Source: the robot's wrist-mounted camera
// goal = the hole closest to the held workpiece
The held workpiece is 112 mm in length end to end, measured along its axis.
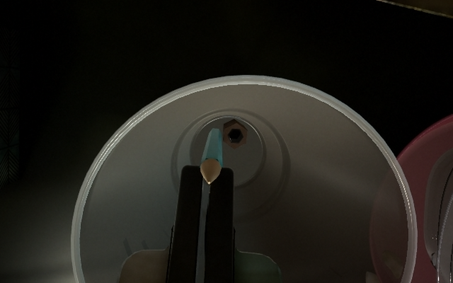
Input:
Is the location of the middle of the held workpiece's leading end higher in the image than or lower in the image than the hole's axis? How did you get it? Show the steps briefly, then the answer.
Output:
Leading end at [215, 133], hole at [235, 136]
Gap along the axis ≈ 31.9 mm
Pushed straight in, it lands at [215, 128]
Its miss has a component of 7.8 px up in the image
Scale that way ≈ 1.5 px/mm
Offset = 7.8 / 1.5 = 5.2 mm
Final answer: higher

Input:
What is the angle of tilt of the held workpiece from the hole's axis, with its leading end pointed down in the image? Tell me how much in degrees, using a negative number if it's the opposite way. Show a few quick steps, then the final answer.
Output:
Leading end at [215, 133]
50 mm back along its center line: [214, 150]
If it were straight, that would be at [214, 147]
The difference has a component of 2.8 px down in the image
At about 2.29 px/mm, that's 2.8 / 2.29 = 1.2 mm
Its rear end leans asin(1.2 / 50) = 1° that way, so its leading end points up in the image
Final answer: -1

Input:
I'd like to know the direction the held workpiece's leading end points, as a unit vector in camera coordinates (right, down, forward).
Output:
[-0.03, -0.16, 0.99]

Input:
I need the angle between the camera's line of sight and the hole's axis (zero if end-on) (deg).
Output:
8°

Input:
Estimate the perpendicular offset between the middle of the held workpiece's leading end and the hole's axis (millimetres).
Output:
14.3 mm
